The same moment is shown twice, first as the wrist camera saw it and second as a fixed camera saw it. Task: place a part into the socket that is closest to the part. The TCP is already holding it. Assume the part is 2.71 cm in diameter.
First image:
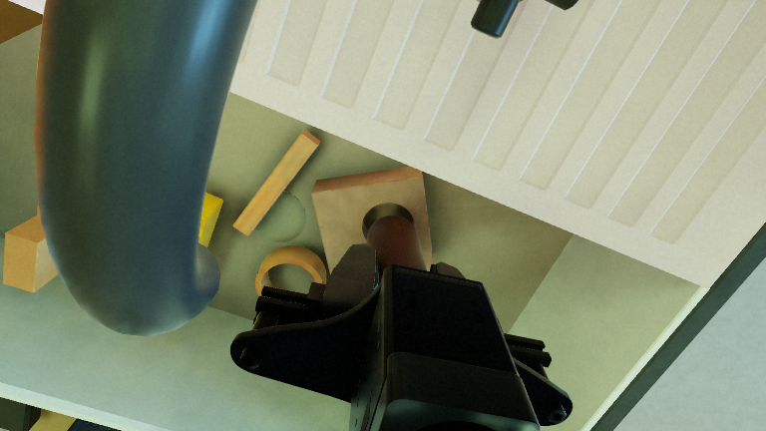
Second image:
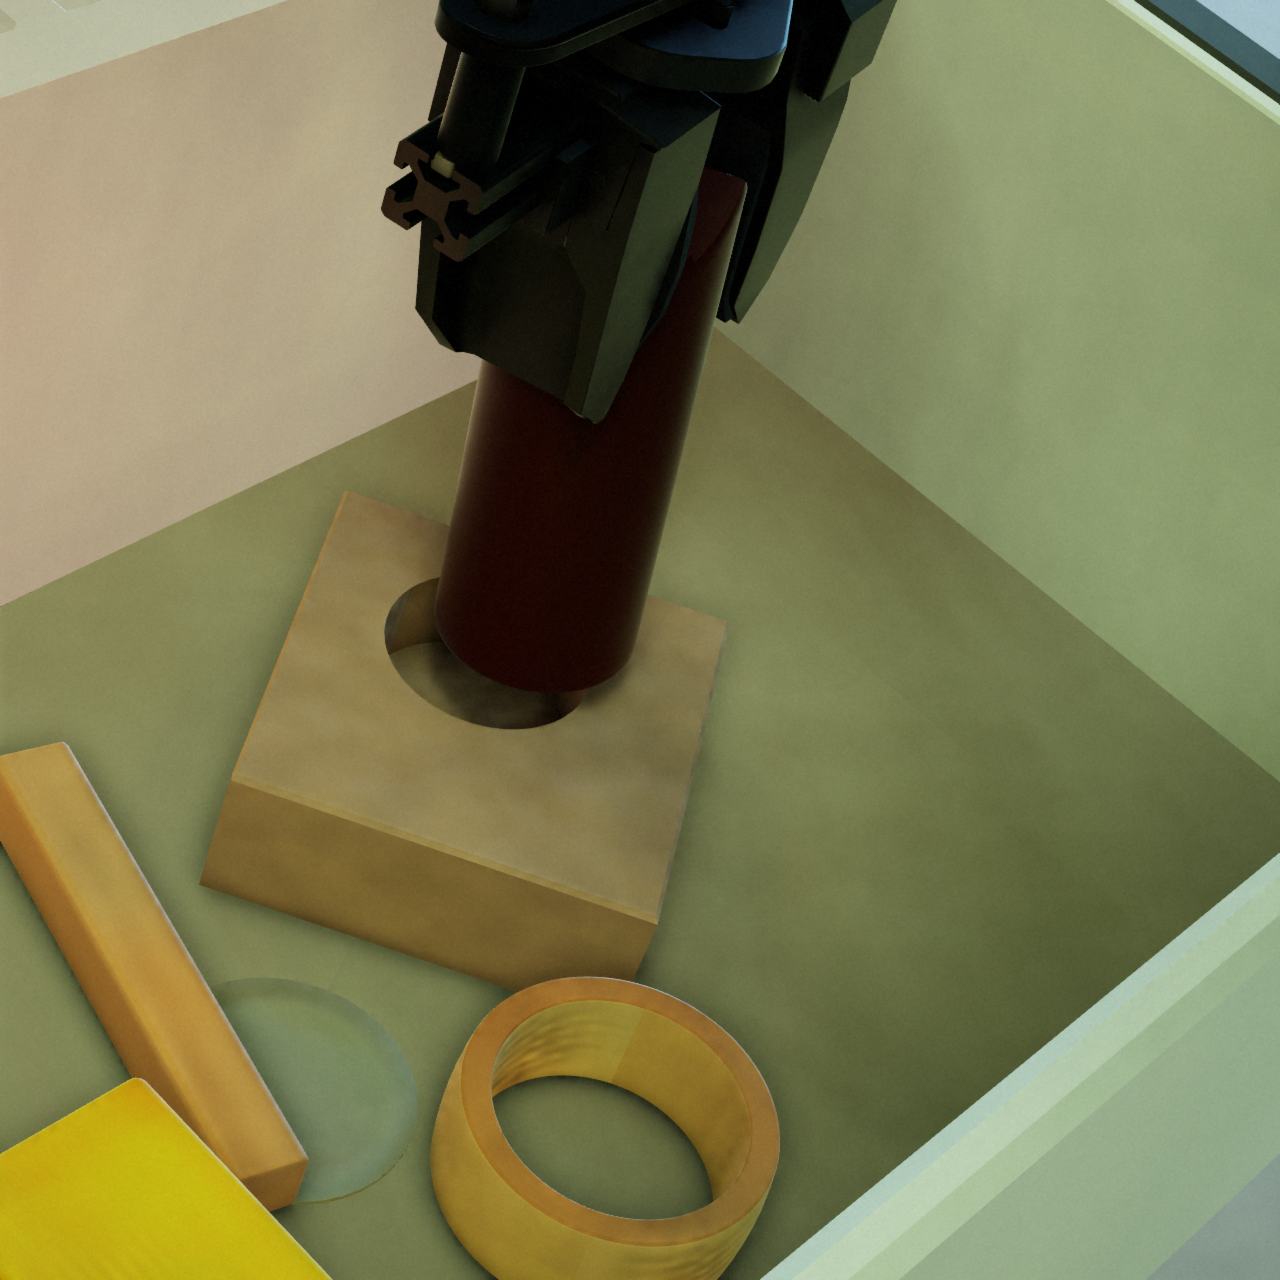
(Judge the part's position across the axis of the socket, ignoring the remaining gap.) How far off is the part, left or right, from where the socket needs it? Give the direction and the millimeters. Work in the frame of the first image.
1.9 mm right
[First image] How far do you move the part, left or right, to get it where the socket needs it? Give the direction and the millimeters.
1.9 mm left
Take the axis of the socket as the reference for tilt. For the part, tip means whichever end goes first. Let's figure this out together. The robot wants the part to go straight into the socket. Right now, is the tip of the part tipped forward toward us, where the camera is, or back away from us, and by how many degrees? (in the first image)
Back away from us, 6 degrees.
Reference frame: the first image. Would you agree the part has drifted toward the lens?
No
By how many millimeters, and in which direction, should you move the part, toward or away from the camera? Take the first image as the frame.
4.5 mm toward the camera
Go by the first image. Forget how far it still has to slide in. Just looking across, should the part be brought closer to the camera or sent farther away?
closer
